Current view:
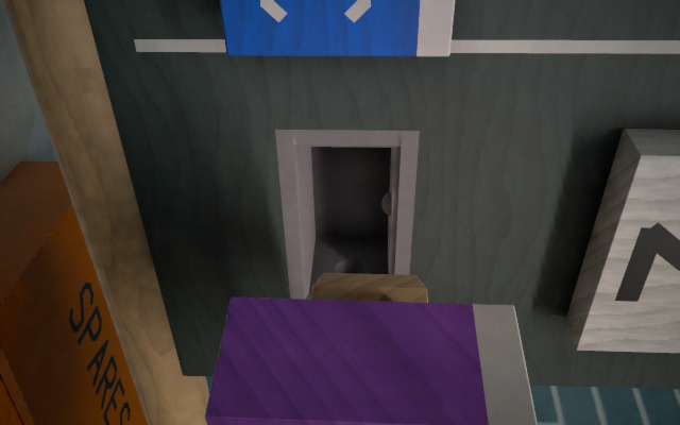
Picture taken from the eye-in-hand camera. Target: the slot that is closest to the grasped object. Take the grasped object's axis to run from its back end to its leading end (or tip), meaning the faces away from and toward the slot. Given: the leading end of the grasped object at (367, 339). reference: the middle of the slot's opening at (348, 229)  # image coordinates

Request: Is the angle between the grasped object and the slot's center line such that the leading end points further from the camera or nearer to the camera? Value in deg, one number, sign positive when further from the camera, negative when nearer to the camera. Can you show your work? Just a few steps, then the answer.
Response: Leading end at (367, 339)
10 mm back along its center line: (366, 388)
If it were straight, that would be at (367, 384)
The difference has a component of 4.0 px further from the camera
At about 3.65 px/mm, that's 4.0 / 3.65 = 1.1 mm
Its back end leans asin(1.1 / 10) = 6° that way, so its leading end points nearer to the camera
Answer: -6

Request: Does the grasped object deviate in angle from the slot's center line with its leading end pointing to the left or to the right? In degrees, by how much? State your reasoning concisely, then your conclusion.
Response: Leading end at (367, 339)
10 mm back along its center line: (366, 388)
If it were straight, that would be at (367, 384)
The difference has a component of 0.1 px to the right
At about 5.83 px/mm, that's 0.1 / 5.83 = 0.0 mm
Its back end leans asin(0.0 / 10) = 0° that way
Answer: 0°

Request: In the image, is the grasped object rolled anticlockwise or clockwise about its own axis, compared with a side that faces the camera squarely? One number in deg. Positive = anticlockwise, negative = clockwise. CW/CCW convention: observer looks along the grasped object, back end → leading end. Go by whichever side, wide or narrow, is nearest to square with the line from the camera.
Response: -1

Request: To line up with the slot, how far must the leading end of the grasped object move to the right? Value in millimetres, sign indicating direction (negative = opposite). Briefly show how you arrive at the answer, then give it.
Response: Leading end at (367, 339), slot at (348, 229)
Gap along the axis ≈ 28.7 mm
Pushed straight in, it lands at (369, 239)
Its miss has a component of 21.6 px to the right
Scale that way ≈ 4.57 px/mm
Offset = 21.6 / 4.57 = 4.7 mm
Answer: -4.7

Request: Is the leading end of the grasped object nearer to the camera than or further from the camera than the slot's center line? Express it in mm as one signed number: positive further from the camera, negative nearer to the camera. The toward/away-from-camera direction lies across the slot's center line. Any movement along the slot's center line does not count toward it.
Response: +2.4

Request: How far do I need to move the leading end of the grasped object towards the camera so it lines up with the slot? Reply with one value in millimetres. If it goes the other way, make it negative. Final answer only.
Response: +2.4

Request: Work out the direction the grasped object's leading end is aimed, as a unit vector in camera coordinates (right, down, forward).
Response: [0.05, -0.69, 0.72]

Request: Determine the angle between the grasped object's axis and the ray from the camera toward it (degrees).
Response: 55°

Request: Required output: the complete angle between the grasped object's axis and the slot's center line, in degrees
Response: 6°
